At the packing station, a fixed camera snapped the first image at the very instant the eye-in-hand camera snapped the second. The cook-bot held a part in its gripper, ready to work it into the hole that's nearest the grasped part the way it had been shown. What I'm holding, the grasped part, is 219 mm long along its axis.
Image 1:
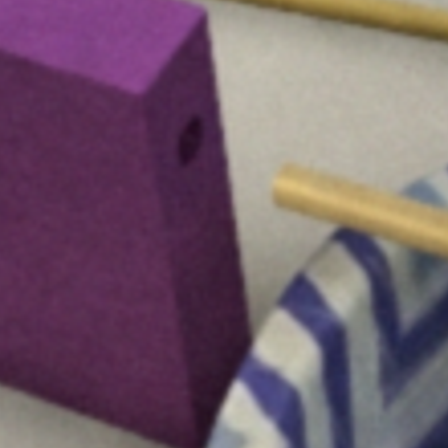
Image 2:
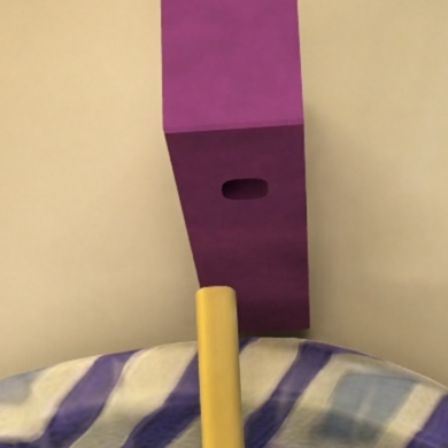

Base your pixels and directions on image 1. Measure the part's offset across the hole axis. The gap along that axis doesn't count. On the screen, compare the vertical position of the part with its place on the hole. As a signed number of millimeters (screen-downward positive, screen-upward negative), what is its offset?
+1.5 mm
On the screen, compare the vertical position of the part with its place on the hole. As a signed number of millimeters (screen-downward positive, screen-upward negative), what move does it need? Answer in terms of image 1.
-1.5 mm
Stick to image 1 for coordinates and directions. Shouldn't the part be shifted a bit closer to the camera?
No
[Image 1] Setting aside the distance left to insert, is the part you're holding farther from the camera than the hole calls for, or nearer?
Nearer
